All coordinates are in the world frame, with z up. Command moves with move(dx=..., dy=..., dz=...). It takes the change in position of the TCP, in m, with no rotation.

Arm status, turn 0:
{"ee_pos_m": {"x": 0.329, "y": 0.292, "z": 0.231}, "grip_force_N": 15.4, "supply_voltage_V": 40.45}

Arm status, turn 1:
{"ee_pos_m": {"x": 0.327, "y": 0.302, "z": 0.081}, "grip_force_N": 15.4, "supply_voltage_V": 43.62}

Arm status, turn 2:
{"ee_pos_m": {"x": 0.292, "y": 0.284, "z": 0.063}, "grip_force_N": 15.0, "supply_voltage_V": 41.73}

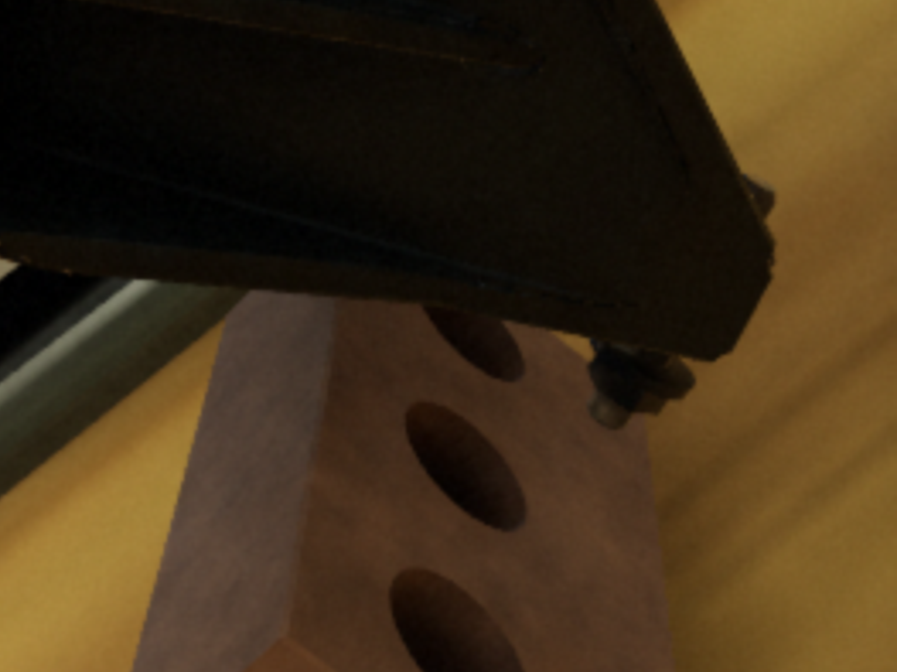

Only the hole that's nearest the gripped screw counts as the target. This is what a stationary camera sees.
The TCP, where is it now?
{"x": 0.292, "y": 0.284, "z": 0.063}
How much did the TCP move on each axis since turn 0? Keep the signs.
{"x": -0.037, "y": -0.008, "z": -0.168}
